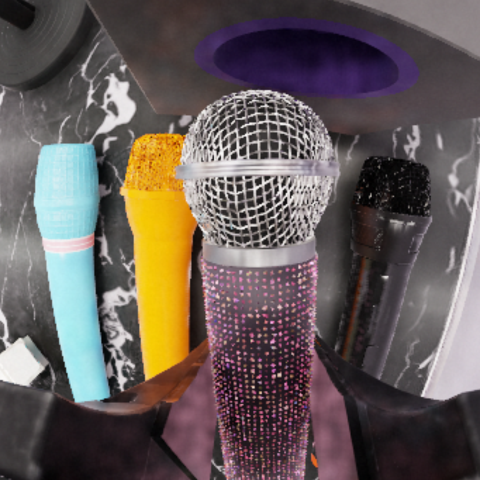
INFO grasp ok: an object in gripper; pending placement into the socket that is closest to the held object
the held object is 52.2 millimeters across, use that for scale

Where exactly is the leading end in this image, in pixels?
(256, 92)
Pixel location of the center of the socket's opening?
(306, 68)
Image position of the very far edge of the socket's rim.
(298, 91)
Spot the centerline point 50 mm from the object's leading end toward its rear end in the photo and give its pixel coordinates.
(258, 243)
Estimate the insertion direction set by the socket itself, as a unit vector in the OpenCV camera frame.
[0.09, -0.96, -0.28]
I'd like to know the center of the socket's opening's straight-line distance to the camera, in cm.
10.2 cm
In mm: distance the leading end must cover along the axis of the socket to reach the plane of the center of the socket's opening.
6 mm
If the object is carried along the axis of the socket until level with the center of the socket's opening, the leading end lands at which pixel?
(258, 74)
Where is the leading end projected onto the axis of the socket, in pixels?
(304, 88)
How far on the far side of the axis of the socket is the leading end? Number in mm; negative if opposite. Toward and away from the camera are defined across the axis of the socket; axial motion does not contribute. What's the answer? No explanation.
10
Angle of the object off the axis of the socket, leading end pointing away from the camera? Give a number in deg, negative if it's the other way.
-1
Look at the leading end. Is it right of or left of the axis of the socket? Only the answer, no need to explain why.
left
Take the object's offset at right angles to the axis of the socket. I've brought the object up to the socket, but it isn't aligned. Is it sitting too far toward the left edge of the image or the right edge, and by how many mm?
The left edge, 14 mm
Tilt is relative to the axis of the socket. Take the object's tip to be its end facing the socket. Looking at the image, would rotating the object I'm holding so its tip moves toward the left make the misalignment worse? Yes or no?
Yes
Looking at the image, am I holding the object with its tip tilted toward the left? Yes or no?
Yes
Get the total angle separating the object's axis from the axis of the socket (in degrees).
6 deg
